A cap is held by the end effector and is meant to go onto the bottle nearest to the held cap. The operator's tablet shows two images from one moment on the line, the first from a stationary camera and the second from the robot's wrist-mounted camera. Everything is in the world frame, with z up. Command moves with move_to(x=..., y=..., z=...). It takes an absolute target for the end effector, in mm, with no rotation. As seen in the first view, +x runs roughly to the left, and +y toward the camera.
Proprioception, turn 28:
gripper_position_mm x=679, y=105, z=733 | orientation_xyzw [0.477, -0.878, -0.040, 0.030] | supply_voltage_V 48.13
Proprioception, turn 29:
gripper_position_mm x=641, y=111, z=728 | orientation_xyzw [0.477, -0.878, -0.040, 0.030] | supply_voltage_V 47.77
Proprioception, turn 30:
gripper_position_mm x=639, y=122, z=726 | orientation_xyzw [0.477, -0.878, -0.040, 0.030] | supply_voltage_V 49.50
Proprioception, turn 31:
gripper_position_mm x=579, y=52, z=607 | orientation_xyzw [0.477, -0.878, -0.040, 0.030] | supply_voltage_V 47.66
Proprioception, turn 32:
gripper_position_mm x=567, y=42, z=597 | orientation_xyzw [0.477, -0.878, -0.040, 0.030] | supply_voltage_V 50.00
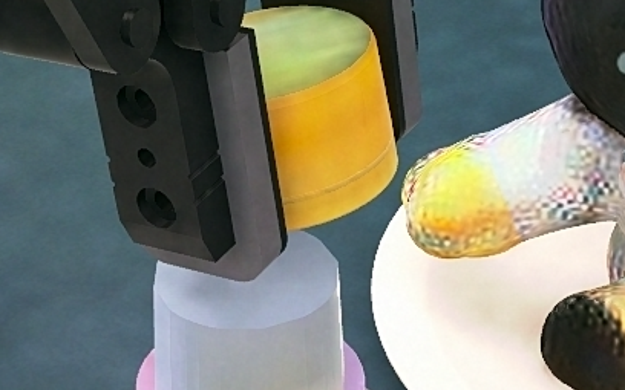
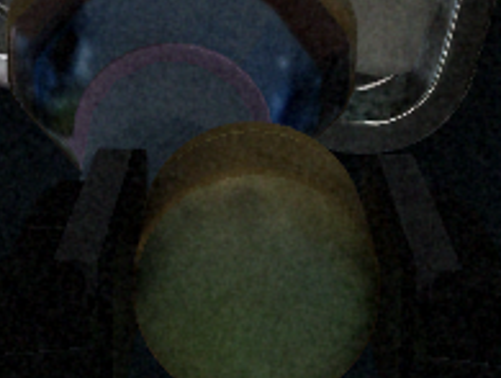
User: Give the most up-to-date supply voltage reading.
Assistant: 50.00 V
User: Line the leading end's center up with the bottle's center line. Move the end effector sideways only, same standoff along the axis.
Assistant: move_to(x=574, y=53, z=597)
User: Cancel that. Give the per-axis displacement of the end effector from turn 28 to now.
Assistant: x=-112, y=-63, z=-136
